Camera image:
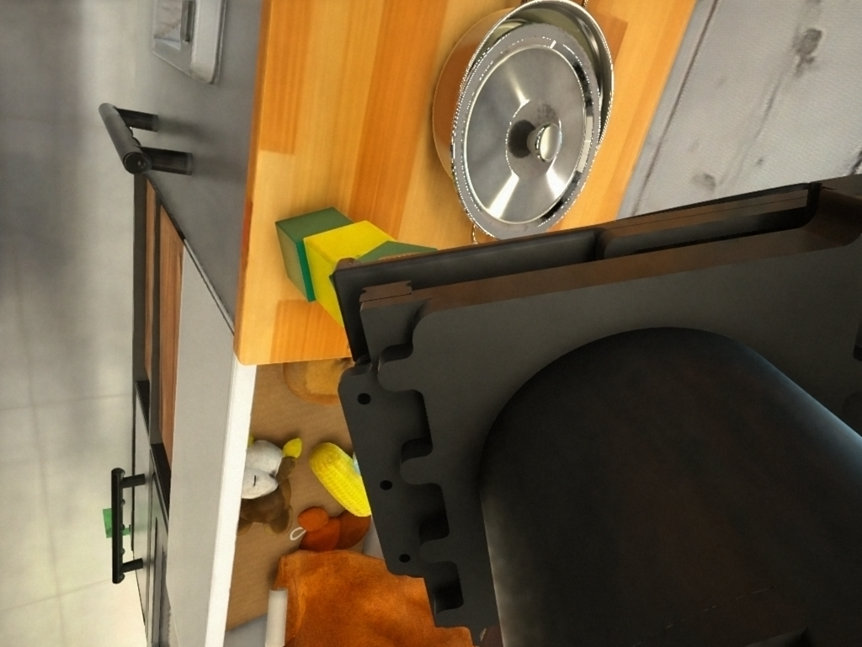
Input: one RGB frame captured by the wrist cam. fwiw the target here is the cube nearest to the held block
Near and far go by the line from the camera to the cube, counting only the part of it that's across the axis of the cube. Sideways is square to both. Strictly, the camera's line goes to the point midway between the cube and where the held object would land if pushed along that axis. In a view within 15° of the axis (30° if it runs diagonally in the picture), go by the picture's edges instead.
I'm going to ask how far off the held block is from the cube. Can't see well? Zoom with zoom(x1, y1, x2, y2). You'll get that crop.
zoom(270, 190, 470, 390)
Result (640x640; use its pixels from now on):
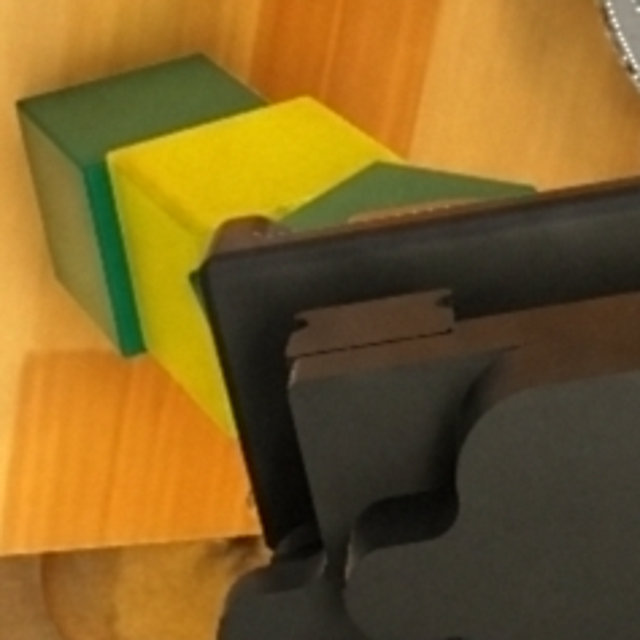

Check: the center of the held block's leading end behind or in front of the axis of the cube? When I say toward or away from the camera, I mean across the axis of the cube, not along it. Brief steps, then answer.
Leading end at (325, 321), cube at (323, 305)
Gap along the axis ≈ 8.8 mm
Pushed straight on, it lands at (293, 292)
Its miss has a component of 30.9 px toward the viewer
Scale that way ≈ 6.61 px/mm
Offset = 30.9 / 6.61 = 4.7 mm
Final answer: In front

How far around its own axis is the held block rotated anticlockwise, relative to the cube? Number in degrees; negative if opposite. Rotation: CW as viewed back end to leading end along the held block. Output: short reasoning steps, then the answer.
Across its leading end, its midline runs from (283, 213) to (364, 421)
Matched to the cube, that would run from (298, 205) to (351, 429)
So it's rolled about 9° anticlockwise
Final answer: 9

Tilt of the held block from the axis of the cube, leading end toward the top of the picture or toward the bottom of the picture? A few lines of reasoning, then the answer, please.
Leading end at (325, 321)
10 mm back along its center line: (375, 335)
If it were straight, that would be at (364, 356)
The difference has a component of 22.3 px toward the top of the picture
At about 8.69 px/mm, that's 22.3 / 8.69 = 2.6 mm
Its back end leans asin(2.6 / 10) = 15° that way, so its leading end points toward the bottom of the picture
Final answer: Down
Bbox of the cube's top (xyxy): [194, 163, 436, 443]
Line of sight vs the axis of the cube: 36 degrees
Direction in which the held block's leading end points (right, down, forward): [-0.65, -0.21, 0.73]
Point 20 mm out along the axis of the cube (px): (400, 372)
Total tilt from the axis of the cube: 15 degrees
